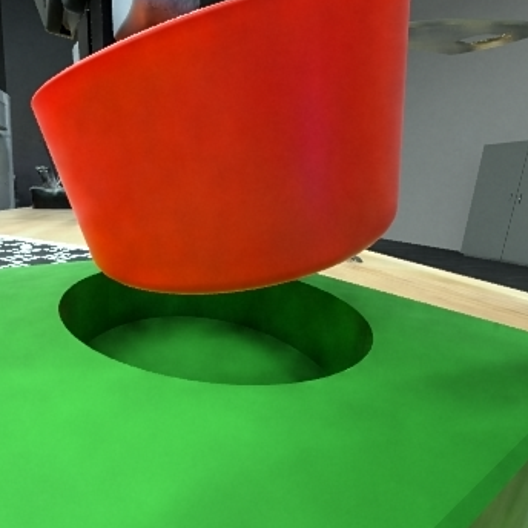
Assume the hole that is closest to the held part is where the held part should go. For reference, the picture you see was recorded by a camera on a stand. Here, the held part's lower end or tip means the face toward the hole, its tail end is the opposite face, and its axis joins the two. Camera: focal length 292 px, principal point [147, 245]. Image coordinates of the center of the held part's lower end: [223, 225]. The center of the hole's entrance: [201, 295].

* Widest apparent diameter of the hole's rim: 315 px
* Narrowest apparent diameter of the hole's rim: 118 px
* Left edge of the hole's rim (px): [75, 283]
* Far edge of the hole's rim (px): [206, 263]
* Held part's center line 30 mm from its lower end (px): [199, 85]
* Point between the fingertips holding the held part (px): [130, 157]
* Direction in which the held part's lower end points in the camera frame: [0.25, 0.90, 0.36]
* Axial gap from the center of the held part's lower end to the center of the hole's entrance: 16.8 mm
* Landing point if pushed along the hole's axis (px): [218, 294]

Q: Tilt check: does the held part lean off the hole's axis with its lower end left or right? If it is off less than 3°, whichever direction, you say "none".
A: Right

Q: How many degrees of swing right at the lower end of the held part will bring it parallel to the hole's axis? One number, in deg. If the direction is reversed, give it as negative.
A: -13

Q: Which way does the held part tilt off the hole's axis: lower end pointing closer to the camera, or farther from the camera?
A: Farther
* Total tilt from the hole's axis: 19°
